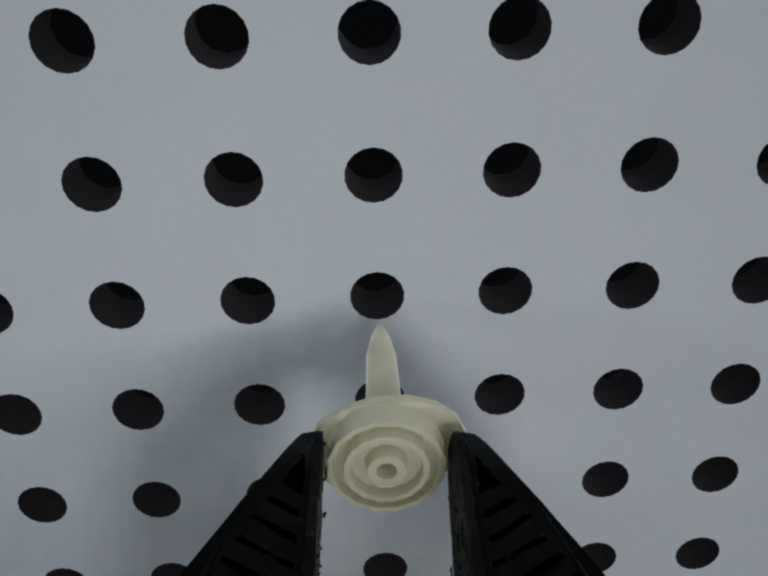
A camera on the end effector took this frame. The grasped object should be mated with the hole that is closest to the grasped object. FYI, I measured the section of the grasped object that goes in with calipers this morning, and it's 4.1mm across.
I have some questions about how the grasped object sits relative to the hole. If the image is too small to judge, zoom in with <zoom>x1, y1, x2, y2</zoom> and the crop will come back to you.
<zoom>250, 230, 460, 440</zoom>
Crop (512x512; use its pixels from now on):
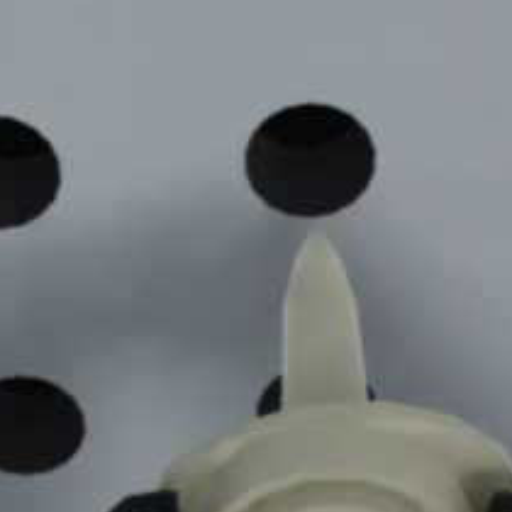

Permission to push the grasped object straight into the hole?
Yes. It's lined up and straight, so slide it straight in.
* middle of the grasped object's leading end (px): (315, 224)
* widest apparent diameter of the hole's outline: 131 px
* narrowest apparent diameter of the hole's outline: 113 px
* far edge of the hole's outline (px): (314, 217)
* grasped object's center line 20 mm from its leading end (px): (323, 390)
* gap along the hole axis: 9.0 mm
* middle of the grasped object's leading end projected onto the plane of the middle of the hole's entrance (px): (311, 163)
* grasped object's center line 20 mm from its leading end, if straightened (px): (327, 384)
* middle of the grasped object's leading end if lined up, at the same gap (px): (314, 221)
